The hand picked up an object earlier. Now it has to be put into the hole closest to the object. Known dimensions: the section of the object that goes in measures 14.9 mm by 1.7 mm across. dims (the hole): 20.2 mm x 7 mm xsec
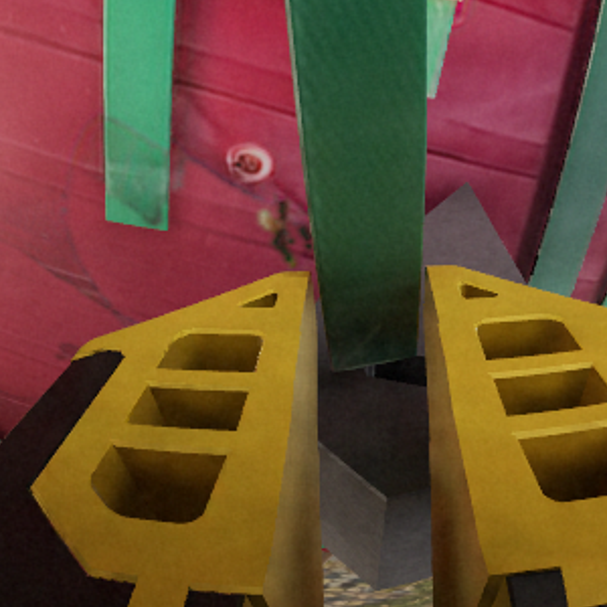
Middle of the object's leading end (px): x=373, y=363
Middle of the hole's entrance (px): x=422, y=371
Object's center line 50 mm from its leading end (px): x=351, y=111
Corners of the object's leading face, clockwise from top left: x=330, y=365, x=415, y=352, x=416, y=360, x=331, y=372
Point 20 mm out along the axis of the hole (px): x=432, y=292
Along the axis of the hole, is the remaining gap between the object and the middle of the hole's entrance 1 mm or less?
No
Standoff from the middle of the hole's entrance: 7.0 mm
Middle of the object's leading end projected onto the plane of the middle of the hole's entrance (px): x=372, y=388
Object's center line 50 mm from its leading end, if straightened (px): x=384, y=92
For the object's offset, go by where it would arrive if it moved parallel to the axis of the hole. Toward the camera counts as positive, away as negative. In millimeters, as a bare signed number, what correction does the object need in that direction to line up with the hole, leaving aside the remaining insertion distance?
-4.7
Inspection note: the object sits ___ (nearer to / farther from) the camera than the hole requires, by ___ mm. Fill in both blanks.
Nearer to, 4.7 mm
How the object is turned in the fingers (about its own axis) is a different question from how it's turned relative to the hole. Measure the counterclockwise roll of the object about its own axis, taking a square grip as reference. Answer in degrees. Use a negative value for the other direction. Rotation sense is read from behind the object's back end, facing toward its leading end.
6.7
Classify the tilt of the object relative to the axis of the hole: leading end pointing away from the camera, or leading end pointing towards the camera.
Away
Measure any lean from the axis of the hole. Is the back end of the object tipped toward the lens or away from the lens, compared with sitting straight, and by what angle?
Toward the lens, 5.3°
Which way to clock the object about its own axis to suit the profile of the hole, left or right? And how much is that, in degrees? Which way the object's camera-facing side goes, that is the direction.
Left, 22.3°
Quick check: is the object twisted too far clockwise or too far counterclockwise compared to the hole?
counterclockwise
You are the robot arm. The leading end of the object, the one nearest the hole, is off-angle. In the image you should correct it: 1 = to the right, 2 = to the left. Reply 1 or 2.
2
